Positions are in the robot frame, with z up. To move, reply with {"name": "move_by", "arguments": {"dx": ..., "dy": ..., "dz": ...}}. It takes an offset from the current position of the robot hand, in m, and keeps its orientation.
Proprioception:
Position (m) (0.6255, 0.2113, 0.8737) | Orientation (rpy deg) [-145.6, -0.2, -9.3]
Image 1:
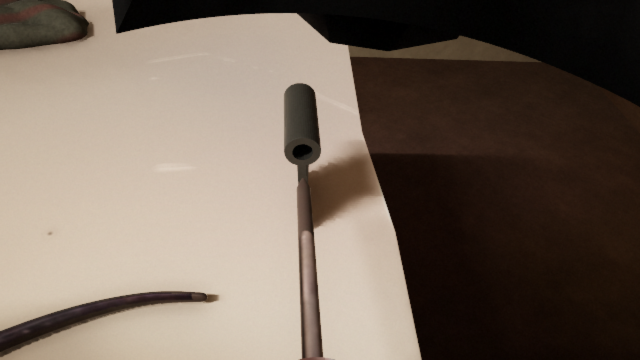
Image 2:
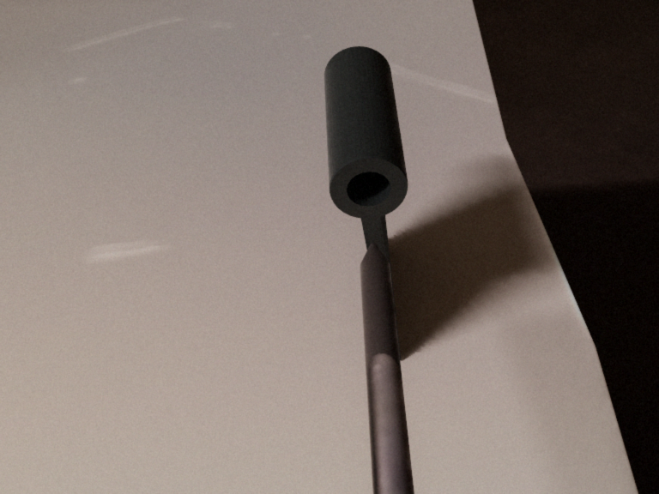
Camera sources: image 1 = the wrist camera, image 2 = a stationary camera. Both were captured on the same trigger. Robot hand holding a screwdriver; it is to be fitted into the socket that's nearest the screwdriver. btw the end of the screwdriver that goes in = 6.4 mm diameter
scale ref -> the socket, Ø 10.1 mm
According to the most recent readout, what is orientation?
[-145.6, -0.2, -9.3]

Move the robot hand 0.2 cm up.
{"name": "move_by", "arguments": {"dx": 0.0000, "dy": 0.0000, "dz": 0.0020}}
